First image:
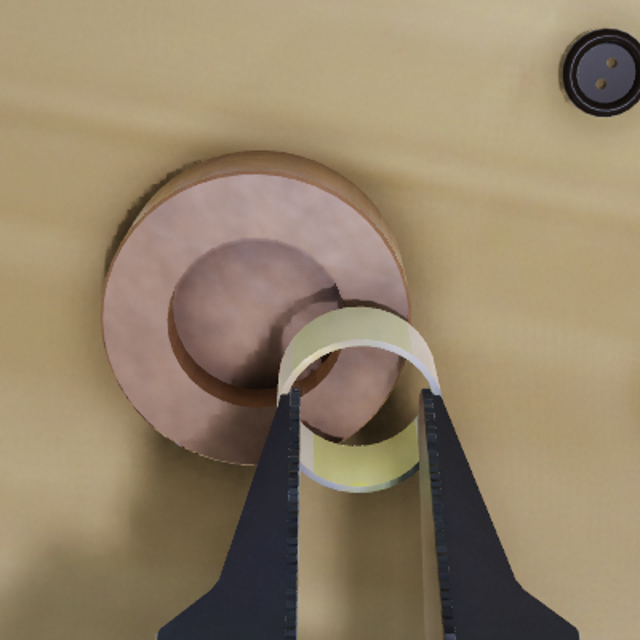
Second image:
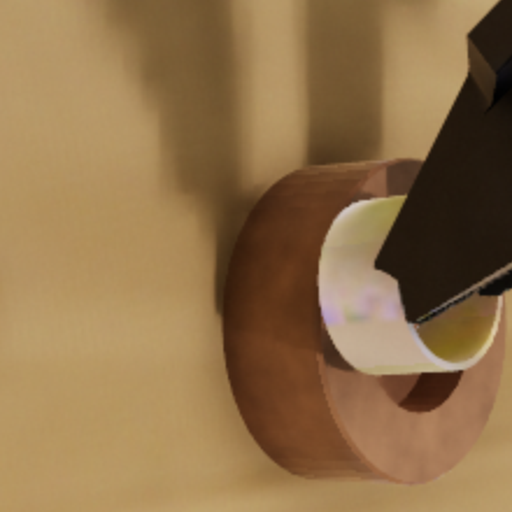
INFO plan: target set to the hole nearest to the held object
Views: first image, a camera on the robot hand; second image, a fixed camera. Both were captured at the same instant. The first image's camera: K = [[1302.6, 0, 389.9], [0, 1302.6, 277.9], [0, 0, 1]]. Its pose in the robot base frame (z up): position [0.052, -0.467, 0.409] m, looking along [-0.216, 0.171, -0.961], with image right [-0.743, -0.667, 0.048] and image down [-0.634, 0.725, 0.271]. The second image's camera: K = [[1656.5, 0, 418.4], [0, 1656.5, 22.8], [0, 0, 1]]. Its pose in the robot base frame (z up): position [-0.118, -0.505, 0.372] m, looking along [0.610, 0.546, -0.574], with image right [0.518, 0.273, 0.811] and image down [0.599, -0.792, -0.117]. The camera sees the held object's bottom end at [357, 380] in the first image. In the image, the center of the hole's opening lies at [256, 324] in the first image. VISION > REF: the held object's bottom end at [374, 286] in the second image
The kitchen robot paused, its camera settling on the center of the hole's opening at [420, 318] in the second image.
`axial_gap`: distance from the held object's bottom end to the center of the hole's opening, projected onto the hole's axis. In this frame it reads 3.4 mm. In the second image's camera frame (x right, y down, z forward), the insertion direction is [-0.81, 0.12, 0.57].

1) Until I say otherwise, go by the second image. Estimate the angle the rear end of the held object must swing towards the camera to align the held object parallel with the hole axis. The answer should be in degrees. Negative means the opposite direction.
-1
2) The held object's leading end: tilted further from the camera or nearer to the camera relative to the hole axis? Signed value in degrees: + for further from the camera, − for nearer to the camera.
+1
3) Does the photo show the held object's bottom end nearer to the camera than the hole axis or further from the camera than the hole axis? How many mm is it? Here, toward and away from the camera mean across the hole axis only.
Nearer, 13.5 mm
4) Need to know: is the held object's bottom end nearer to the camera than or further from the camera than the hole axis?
Nearer
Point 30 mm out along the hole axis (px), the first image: [242, 413]
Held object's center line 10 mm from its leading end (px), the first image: [360, 414]
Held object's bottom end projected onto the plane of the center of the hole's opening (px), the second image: [350, 287]
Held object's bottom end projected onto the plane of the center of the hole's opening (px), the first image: [357, 371]
